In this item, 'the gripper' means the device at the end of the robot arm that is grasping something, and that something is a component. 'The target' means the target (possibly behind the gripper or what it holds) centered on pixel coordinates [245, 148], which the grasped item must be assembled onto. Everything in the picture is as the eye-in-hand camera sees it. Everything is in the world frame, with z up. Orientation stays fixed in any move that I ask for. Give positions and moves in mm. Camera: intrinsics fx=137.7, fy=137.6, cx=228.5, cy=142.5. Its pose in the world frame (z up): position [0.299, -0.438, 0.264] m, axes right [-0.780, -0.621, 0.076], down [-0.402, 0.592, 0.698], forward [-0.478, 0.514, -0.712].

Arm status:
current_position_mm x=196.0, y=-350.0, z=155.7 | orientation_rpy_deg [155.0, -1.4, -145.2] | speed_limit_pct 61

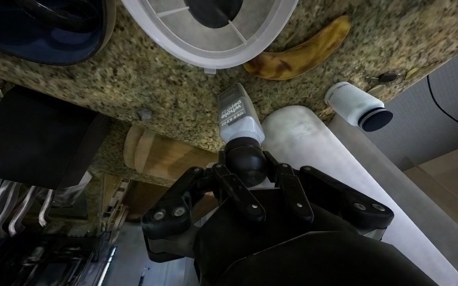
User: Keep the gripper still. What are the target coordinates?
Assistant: x=196.0, y=-350.0, z=155.7
